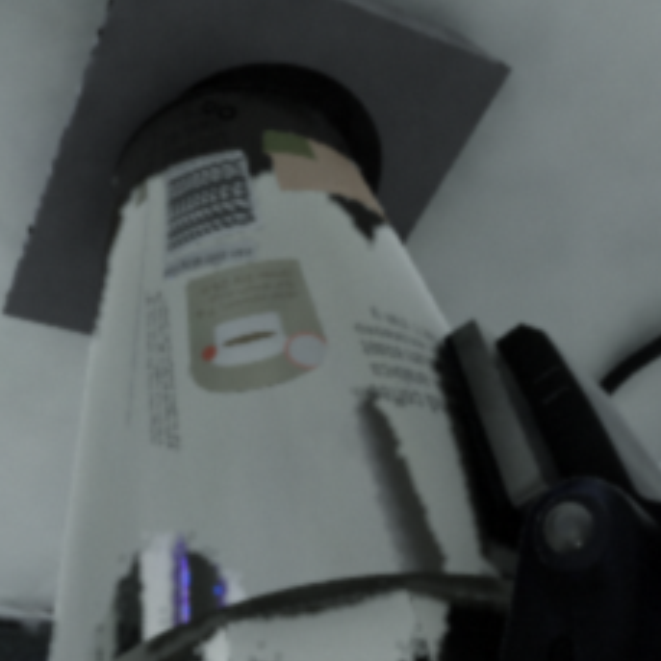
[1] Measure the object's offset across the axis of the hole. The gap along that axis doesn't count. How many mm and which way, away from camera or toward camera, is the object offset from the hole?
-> 2.8 mm away from the camera.
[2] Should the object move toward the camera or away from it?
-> toward
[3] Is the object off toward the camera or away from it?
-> away
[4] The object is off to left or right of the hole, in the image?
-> Left
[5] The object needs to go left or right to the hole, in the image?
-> Right
